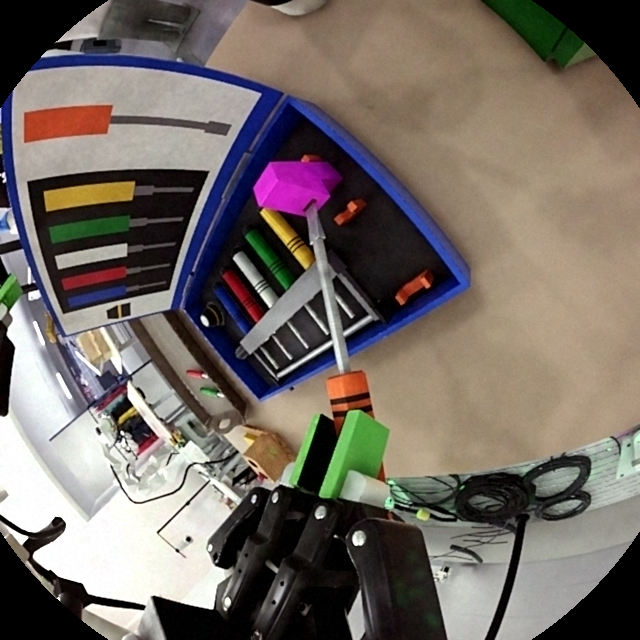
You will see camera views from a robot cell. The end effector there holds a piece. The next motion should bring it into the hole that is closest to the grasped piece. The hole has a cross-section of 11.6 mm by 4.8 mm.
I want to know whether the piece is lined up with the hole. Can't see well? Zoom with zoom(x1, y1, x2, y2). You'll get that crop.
zoom(260, 130, 360, 230)
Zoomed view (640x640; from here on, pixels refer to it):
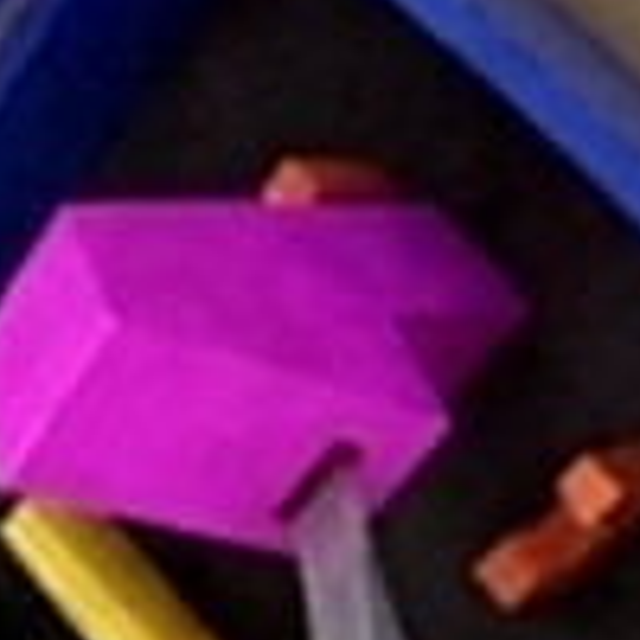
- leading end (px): (322, 496)
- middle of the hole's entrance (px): (320, 483)
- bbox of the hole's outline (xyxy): [267, 436, 374, 528]
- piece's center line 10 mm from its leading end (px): (339, 575)
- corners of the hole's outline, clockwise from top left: (335, 436), (374, 448), (305, 528), (267, 518)
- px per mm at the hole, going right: 10.4
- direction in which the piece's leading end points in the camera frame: [-0.18, -0.94, 0.28]
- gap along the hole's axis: 1.6 mm
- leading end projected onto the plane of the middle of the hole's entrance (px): (316, 484)
